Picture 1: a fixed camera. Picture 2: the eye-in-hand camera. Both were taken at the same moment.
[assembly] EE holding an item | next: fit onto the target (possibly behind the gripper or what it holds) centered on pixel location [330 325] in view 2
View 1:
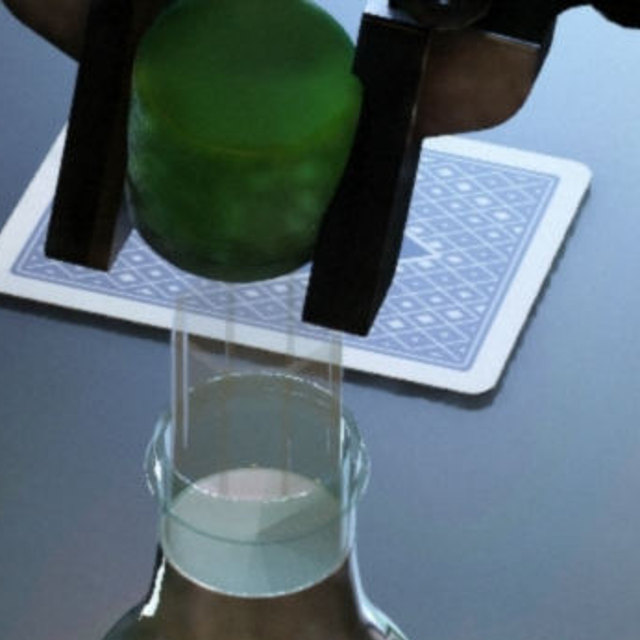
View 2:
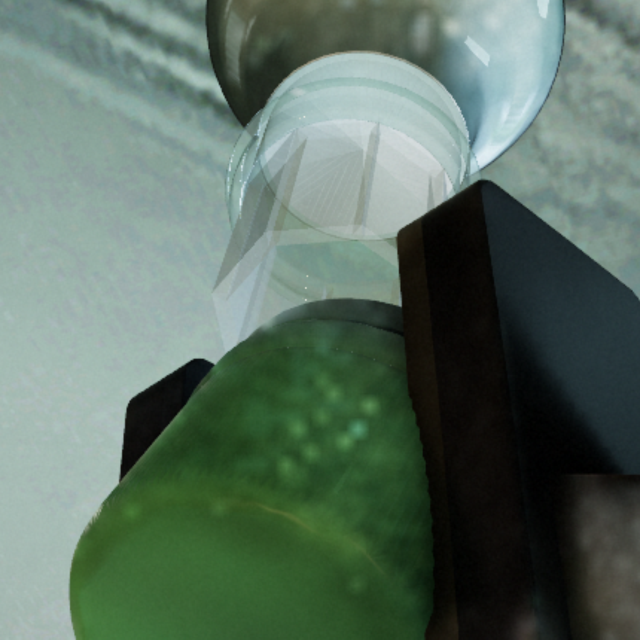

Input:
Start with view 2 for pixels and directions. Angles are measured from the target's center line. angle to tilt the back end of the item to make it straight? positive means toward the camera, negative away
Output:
-3°

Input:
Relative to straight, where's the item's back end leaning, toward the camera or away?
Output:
It's leaning toward the camera.

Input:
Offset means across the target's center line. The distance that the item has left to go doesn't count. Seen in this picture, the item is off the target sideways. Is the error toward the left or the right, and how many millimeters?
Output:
Toward the right, 4.9 mm

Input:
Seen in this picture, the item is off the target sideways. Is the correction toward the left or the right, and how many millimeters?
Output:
Toward the left, 4.9 mm

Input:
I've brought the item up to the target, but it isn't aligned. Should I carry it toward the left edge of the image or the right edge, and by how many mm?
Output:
The left edge, 4.9 mm

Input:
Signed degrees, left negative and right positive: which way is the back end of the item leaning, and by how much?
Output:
-15°

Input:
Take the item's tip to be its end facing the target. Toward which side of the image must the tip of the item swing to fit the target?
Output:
Left
